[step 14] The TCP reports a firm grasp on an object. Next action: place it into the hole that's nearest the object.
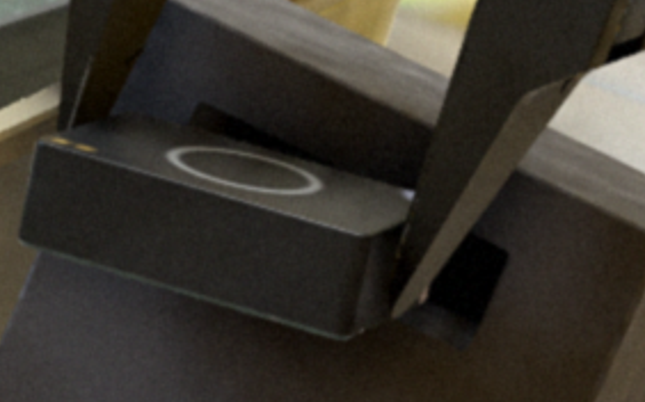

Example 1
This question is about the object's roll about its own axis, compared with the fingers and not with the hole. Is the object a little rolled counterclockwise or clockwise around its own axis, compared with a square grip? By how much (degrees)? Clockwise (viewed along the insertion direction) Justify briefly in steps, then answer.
Across its leading end, its midline runs from (267, 255) to (288, 154)
Square in the fingers, that would run from (258, 252) to (297, 157)
So it's rolled about 11° counterclockwise
So: counterclockwise, 11 degrees

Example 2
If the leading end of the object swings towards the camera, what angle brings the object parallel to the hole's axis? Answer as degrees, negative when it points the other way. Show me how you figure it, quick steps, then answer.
If it were straight, the object would be seen about 19° from end-on
It's seen about 23° from end-on
Its back end leans 23 - 19 = 4° farther from the camera, so its leading end points closer to the camera
So: -4

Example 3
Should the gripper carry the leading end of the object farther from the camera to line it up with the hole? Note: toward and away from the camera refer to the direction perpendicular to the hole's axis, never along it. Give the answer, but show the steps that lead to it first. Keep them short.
Leading end at (278, 205), hole at (332, 226)
Gap along the axis ≈ 4.8 mm
Pushed straight in, it lands at (292, 200)
Its miss has a component of 30.5 px farther from the camera
Scale that way ≈ 9.2 px/mm
Offset = 30.5 / 9.2 = 3.3 mm
So: no

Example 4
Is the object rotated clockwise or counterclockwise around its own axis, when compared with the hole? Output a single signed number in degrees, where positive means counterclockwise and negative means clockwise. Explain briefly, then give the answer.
Across its leading end, its midline runs from (267, 255) to (288, 154)
Matched to the hole, that would run from (259, 252) to (297, 157)
So it's rolled about 10° counterclockwise
So: 10

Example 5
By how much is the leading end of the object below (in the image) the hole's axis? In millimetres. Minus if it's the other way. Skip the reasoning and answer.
-3.6

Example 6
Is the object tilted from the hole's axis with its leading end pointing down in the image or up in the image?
up

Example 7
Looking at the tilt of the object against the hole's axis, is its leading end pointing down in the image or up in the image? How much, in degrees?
up, 2 degrees
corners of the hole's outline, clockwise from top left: (198, 99), (511, 252), (466, 354), (156, 200)
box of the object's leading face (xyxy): [108, 107, 451, 303]
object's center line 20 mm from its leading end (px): (203, 234)
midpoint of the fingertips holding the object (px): (229, 235)
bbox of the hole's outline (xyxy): [156, 99, 511, 354]
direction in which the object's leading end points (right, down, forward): [0.28, -0.17, 0.94]
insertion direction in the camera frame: [0.23, -0.11, 0.97]
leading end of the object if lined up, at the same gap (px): (317, 230)
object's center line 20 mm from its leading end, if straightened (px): (213, 222)
